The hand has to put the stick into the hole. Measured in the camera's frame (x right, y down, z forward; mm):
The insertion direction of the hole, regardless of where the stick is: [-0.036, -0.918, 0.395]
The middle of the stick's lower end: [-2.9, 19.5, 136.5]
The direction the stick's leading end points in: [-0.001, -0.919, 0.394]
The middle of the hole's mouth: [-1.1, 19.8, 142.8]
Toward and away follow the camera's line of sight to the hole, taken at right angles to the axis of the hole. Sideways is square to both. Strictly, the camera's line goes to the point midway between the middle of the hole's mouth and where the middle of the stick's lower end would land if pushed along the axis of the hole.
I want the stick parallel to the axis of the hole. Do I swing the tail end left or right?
right
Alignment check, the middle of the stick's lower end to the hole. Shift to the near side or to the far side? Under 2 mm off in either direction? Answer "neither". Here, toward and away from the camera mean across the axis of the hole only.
far side
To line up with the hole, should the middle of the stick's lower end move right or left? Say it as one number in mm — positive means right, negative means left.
1.9
